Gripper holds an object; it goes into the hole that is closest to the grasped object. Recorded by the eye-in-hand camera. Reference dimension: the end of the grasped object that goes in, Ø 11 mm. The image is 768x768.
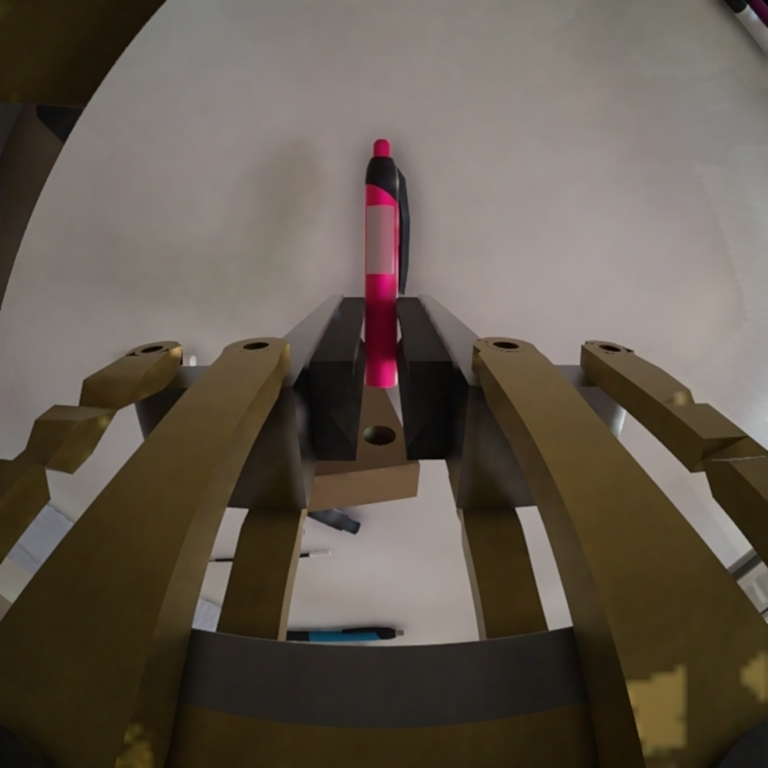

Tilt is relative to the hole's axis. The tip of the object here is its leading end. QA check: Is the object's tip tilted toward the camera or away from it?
The tip is tilted 15° toward the camera.
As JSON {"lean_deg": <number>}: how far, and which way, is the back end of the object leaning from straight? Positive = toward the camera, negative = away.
{"lean_deg": -15}
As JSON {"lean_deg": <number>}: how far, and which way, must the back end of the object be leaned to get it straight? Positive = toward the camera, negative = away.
{"lean_deg": 15}
